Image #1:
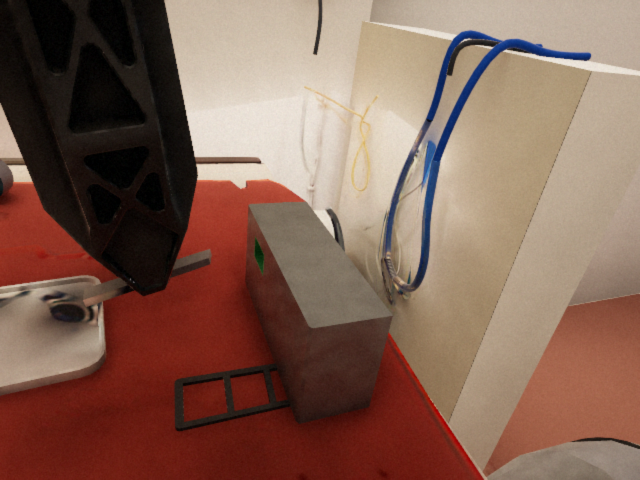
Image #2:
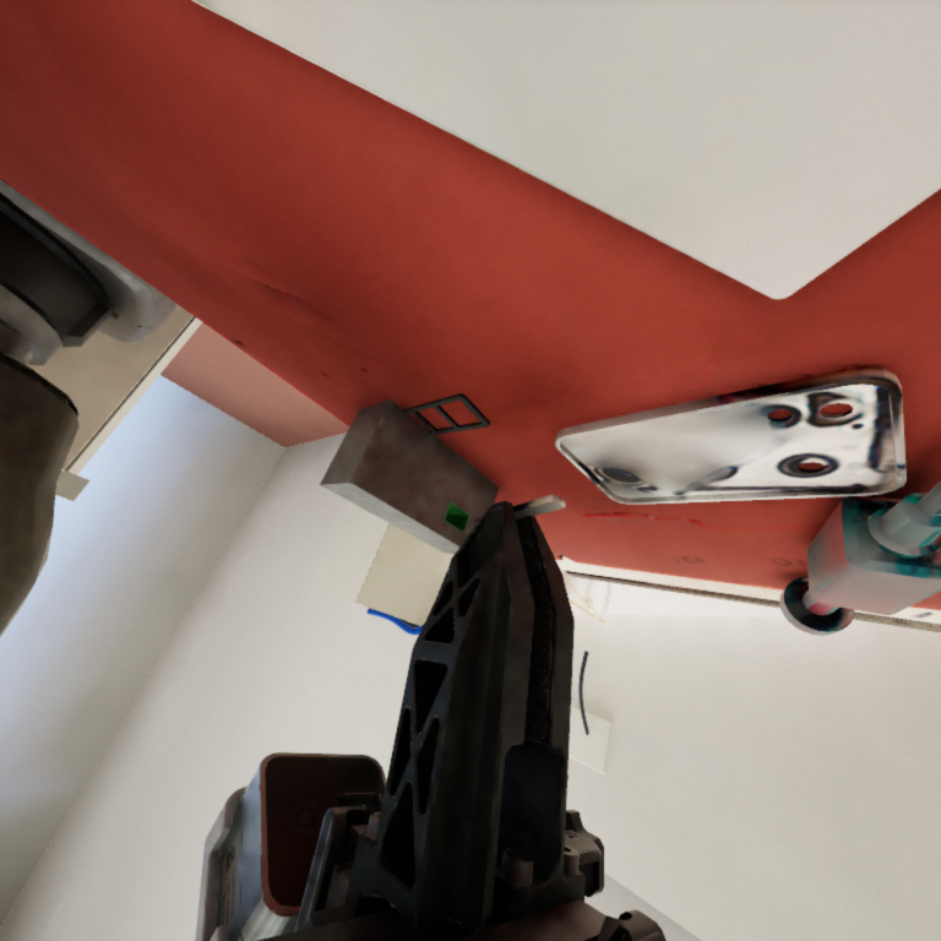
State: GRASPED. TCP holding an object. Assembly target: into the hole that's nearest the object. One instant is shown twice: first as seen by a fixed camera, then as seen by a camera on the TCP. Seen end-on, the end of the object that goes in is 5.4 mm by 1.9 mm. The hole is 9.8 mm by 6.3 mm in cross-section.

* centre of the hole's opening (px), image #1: [259, 255]
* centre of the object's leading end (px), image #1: [213, 255]
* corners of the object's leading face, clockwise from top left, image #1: [210, 248], [214, 254], [216, 261], [211, 255]
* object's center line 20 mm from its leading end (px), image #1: [133, 281]
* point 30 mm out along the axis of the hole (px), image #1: [143, 265]
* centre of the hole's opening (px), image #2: [457, 517]
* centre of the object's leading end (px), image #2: [477, 524]
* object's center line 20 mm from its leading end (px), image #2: [527, 510]
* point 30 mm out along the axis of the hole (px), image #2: [529, 520]
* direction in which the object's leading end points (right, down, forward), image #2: [-0.67, 0.29, 0.68]
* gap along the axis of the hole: 13.0 mm
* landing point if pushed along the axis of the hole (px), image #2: [449, 522]
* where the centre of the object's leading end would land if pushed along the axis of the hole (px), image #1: [261, 250]

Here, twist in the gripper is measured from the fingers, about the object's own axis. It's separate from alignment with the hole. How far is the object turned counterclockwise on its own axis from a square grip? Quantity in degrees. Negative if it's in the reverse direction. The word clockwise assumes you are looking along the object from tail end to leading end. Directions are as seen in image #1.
6

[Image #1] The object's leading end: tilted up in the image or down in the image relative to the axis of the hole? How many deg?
14 deg up

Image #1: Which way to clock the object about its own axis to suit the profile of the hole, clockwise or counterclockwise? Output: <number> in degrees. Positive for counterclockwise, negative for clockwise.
-9

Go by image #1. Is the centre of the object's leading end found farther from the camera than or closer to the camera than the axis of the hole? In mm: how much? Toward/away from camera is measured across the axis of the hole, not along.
3.9 mm closer

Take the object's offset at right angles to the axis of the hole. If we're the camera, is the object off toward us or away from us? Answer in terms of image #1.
toward us

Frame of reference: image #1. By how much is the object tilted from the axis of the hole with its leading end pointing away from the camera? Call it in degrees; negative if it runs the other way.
1

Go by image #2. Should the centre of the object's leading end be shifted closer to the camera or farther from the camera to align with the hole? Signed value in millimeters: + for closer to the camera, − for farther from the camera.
-3.6

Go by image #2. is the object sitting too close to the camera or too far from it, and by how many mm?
too close to the camera, 3.6 mm
